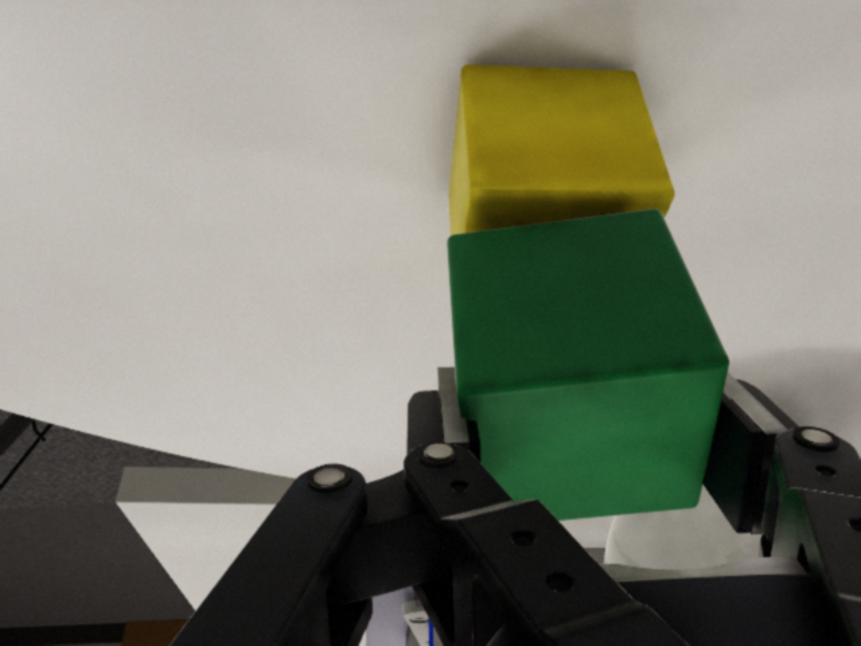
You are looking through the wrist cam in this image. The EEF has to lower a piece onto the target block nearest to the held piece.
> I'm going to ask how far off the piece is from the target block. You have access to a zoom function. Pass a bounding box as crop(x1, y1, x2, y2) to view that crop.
crop(290, 90, 770, 570)
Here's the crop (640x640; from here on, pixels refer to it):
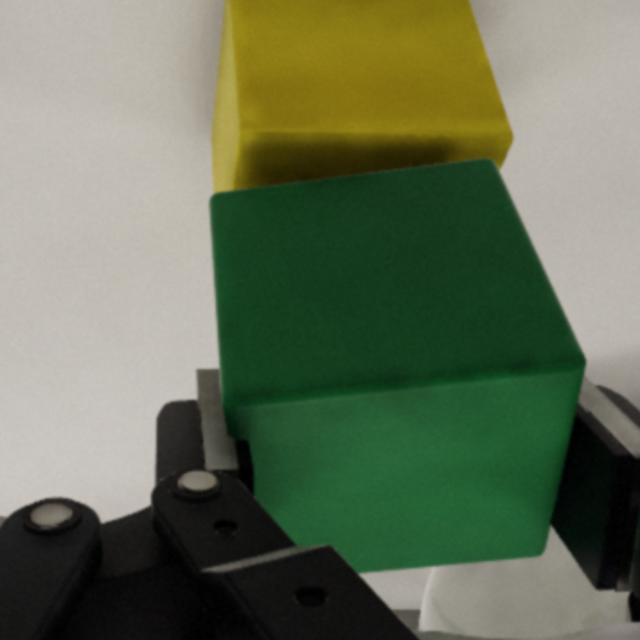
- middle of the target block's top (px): [353, 228]
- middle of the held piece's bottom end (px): [352, 276]
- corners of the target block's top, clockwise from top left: [240, 130], [519, 138], [442, 305], [217, 301]
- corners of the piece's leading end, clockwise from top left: [207, 189], [494, 152], [474, 350], [236, 377]
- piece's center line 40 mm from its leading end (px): [389, 439]
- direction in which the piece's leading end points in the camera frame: [-0.02, -0.68, 0.73]
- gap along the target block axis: 9.4 mm
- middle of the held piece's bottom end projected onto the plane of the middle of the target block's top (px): [346, 239]
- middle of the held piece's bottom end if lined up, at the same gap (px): [359, 265]
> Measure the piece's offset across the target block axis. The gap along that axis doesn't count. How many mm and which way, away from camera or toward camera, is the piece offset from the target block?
3.1 mm away from the camera.
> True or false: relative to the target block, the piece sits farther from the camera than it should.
True
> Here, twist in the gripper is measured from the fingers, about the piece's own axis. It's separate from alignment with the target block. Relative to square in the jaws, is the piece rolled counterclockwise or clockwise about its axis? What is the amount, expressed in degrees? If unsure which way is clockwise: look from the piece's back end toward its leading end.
counterclockwise, 7°
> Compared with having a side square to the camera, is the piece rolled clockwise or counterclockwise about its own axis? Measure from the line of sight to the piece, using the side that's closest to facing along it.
clockwise
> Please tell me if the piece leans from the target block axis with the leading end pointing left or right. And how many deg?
left, 3°
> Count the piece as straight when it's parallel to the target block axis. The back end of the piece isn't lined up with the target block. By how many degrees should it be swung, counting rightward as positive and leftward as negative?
-3°
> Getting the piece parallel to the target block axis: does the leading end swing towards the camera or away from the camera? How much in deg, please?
towards, 10°
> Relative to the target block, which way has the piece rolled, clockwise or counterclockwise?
counterclockwise
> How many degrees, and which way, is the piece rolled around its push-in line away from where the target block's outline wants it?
11° counterclockwise.
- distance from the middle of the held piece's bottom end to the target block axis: 3.5 mm
